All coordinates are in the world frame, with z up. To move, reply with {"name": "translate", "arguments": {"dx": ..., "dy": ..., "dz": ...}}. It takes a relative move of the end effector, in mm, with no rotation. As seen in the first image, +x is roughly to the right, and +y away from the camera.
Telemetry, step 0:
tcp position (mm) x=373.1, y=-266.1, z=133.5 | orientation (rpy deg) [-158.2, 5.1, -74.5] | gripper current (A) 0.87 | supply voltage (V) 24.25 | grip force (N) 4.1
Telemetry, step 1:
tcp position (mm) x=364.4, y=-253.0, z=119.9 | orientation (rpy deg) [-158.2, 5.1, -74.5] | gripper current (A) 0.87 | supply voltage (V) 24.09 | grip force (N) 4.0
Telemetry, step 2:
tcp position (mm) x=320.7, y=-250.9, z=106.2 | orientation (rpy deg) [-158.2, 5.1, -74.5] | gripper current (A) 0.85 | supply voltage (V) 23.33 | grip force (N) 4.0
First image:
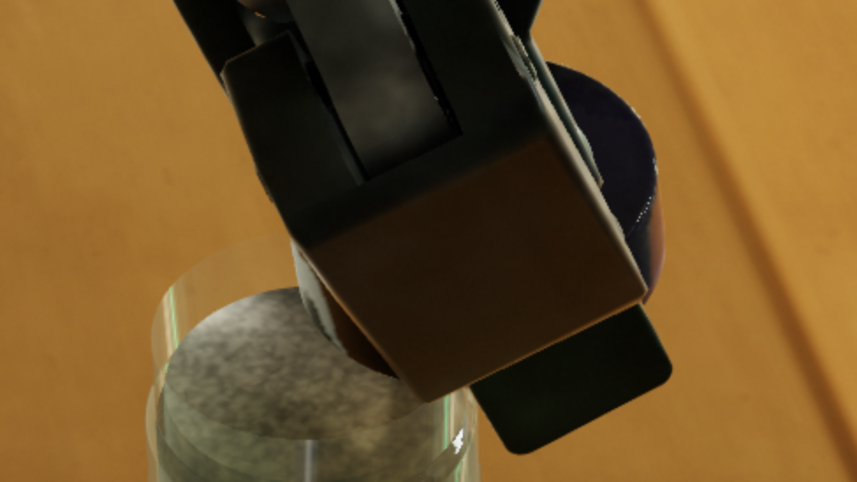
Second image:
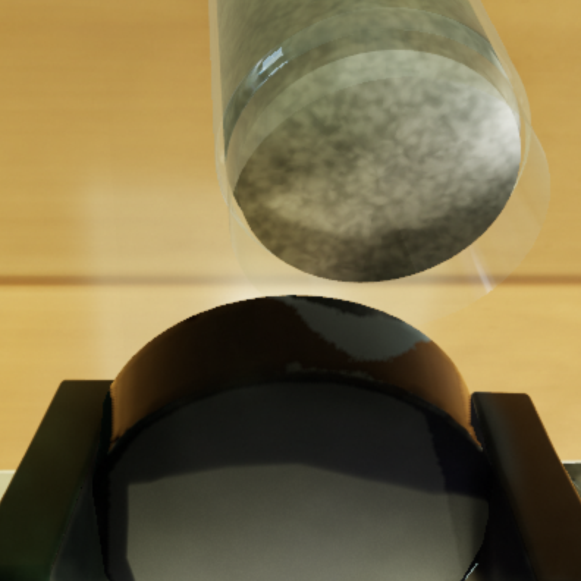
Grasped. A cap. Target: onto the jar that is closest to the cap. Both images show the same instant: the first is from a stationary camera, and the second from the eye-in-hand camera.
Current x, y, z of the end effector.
x=320.7, y=-250.9, z=106.2
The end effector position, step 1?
x=364.4, y=-253.0, z=119.9
